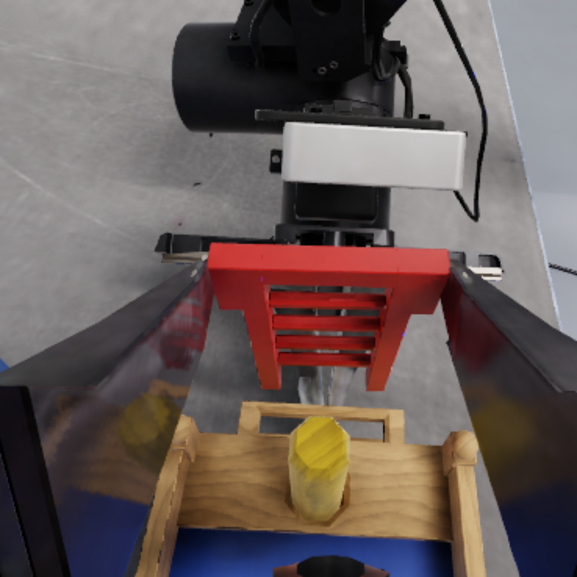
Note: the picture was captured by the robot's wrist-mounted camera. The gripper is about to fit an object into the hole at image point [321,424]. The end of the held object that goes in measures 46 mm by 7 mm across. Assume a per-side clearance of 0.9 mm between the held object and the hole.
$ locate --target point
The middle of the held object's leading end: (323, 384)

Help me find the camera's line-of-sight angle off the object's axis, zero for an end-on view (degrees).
16
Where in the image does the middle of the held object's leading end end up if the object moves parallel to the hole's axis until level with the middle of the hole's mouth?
(322, 387)
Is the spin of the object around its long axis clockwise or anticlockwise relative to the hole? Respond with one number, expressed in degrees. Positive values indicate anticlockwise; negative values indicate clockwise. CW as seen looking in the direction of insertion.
+2
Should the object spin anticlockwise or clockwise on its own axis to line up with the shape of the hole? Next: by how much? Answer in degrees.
2° clockwise
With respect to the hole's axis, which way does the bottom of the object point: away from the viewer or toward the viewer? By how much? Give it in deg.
4° away
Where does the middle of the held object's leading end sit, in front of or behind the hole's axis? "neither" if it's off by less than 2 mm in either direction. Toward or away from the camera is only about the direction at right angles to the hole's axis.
behind
